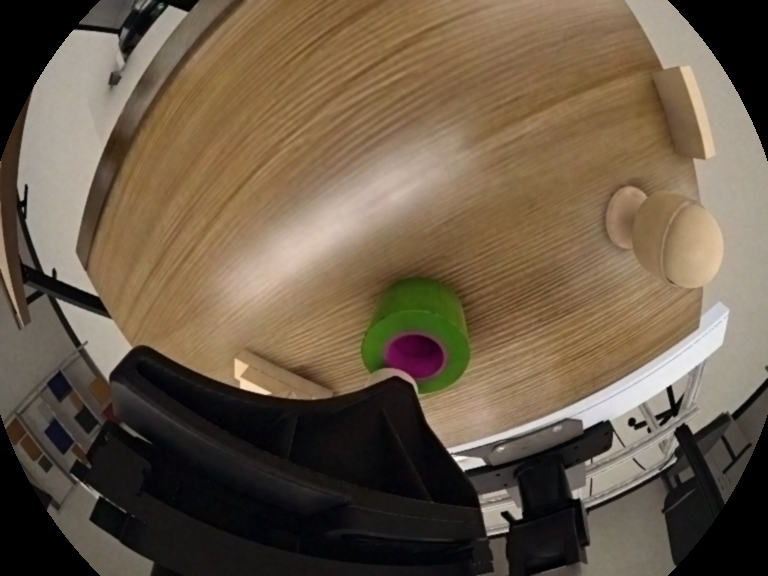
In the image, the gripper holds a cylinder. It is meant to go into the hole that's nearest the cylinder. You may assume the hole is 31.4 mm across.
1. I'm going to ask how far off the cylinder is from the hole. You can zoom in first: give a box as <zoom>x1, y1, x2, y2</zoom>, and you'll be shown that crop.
<zoom>320, 290, 490, 460</zoom>
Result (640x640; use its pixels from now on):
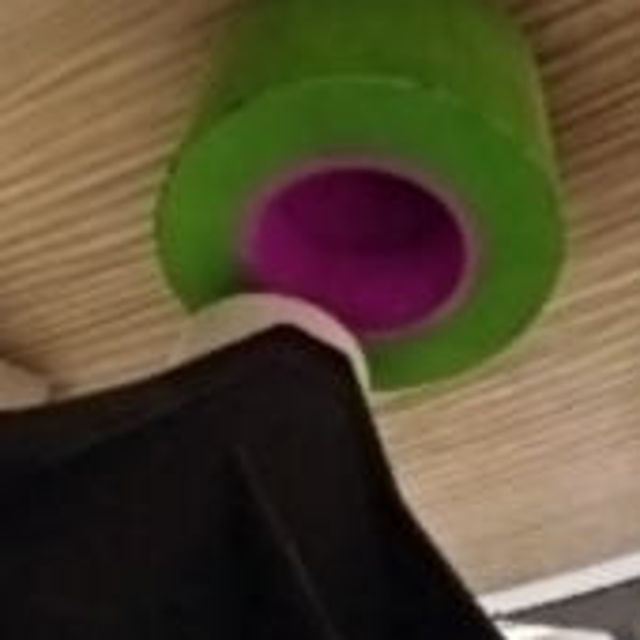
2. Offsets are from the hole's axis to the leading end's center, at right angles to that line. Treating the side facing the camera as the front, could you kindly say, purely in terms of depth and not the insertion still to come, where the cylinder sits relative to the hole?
Behind it
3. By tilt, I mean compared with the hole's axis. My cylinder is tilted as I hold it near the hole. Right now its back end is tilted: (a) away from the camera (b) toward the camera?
b
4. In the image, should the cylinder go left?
No
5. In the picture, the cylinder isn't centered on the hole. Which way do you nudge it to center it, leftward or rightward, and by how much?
Rightward, 10.5 mm
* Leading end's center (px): (270, 371)
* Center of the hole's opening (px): (358, 255)
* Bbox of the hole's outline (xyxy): [252, 168, 465, 332]
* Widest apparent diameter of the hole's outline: 214 px
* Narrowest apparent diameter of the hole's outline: 163 px
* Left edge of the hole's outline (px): (250, 242)
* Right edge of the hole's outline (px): (465, 267)
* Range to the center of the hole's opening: 15.3 cm
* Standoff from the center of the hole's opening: 7.5 mm
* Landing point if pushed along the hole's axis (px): (276, 336)
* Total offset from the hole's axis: 21.4 mm
